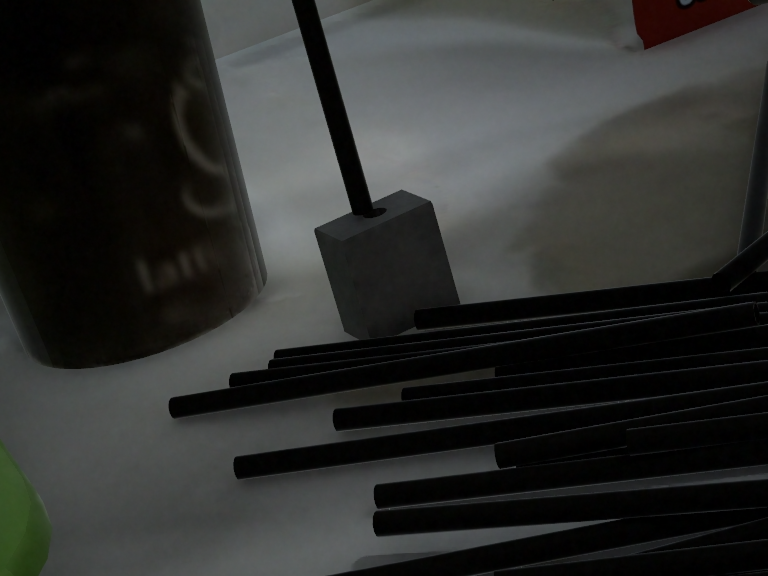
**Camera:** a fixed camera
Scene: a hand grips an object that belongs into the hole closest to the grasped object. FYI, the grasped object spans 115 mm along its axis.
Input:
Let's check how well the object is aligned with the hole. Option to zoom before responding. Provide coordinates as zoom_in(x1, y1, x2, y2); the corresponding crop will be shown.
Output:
zoom_in(240, 70, 430, 260)
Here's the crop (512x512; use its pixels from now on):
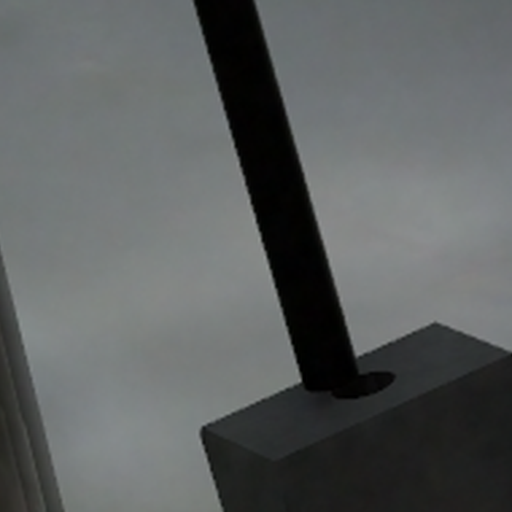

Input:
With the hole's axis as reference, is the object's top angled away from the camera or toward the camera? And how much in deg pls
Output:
Toward, 1°

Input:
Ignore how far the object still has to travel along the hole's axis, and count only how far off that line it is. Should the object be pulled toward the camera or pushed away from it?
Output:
pulled

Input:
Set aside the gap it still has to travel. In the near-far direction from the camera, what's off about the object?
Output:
It's too far from the camera.
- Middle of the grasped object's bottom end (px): [331, 379]
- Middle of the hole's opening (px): [363, 385]
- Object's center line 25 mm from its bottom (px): [242, 63]
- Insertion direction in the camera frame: [0.26, 0.89, 0.37]
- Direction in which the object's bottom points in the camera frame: [0.25, 0.89, 0.38]

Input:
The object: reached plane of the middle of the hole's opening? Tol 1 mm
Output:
Yes
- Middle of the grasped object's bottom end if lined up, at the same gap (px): [361, 378]
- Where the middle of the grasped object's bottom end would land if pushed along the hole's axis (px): [333, 386]
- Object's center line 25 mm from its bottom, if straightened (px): [239, 63]
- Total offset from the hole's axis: 3 mm
